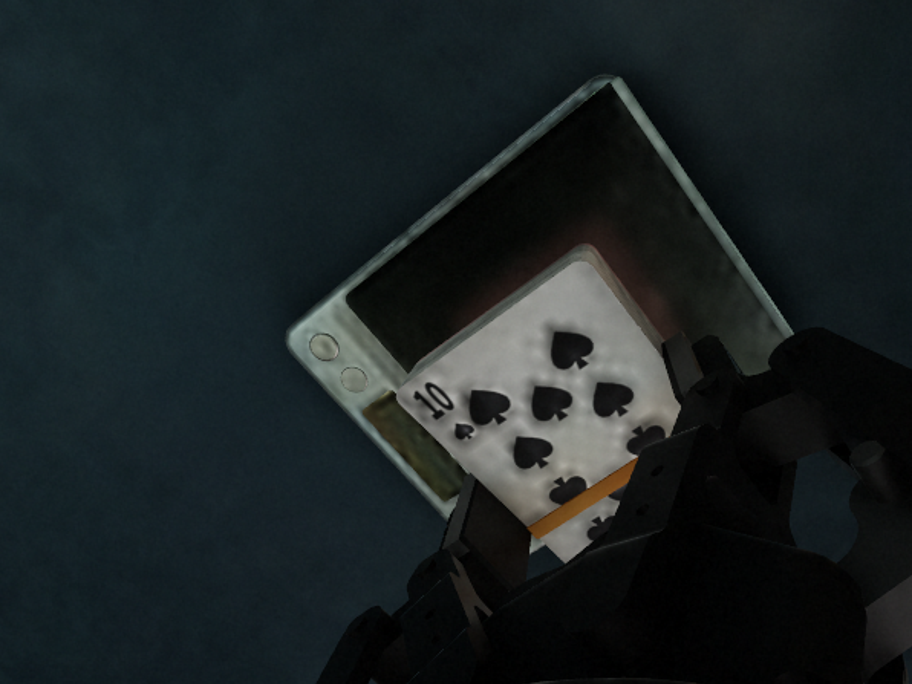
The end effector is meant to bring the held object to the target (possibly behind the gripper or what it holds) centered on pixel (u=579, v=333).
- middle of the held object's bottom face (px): [593, 417]
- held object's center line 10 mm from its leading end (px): [597, 437]
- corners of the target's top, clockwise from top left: [341, 300], [617, 77], [813, 366], [548, 535]
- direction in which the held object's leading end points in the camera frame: [-0.09, -0.48, 0.87]
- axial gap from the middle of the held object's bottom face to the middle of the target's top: 16.3 mm
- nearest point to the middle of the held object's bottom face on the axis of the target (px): [575, 350]
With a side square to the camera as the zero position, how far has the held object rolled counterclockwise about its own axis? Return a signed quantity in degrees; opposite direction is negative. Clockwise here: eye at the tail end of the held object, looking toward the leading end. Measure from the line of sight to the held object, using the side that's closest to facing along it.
27
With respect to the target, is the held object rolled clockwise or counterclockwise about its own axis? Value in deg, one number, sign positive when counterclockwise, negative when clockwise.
-1
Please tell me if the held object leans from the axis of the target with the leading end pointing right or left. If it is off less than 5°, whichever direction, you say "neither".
left
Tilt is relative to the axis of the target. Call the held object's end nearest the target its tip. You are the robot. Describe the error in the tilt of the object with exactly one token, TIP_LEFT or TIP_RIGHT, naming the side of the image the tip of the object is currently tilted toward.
TIP_LEFT
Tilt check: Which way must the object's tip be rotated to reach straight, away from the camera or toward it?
The tip must be rotated 8° away from the camera.
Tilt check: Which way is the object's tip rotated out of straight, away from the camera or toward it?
The tip is rotated 8° toward the camera.
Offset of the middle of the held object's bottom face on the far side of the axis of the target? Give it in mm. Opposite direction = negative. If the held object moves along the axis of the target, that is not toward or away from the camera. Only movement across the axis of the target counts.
18.8
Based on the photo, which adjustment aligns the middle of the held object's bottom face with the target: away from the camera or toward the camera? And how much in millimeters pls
toward, 18.8 mm
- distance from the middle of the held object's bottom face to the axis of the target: 20.2 mm
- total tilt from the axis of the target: 11°
